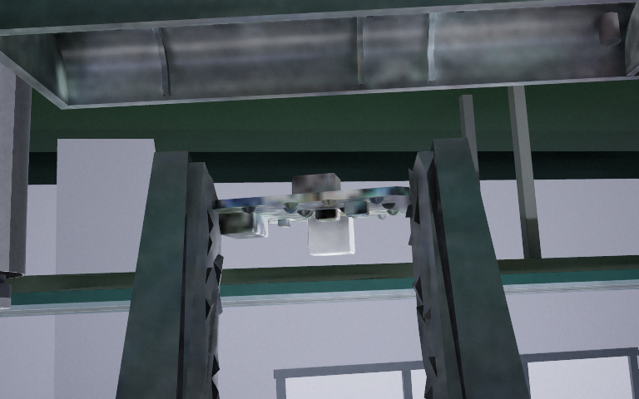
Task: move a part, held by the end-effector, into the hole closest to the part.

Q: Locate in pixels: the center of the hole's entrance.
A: (347,59)
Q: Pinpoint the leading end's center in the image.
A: (316,178)
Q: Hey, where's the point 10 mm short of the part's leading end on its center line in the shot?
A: (319,248)
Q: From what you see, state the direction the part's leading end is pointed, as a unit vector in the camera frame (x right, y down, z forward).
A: [-0.05, -0.99, 0.15]
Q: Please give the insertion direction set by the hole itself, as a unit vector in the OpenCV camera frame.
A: [-0.05, -0.98, 0.17]
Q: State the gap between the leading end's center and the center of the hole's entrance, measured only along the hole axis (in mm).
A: 15.4 mm
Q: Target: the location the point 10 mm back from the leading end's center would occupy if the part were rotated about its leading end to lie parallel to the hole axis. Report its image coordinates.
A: (319,248)
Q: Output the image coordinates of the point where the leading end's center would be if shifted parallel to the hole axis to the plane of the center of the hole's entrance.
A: (311,73)
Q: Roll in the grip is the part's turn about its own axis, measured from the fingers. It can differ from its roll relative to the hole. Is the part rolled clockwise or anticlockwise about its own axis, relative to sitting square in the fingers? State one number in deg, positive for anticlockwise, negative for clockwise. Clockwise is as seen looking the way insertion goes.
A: 9.7
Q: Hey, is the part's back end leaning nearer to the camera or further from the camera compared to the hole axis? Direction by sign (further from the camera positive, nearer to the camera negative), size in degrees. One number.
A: 1.2
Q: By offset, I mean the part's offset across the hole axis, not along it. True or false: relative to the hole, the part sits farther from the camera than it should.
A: True
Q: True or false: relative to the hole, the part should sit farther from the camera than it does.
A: False
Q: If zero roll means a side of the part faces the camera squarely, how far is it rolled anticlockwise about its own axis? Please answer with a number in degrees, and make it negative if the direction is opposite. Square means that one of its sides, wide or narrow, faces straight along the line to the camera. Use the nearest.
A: 10.4
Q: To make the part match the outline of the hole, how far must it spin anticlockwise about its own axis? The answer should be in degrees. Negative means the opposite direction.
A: -9.6
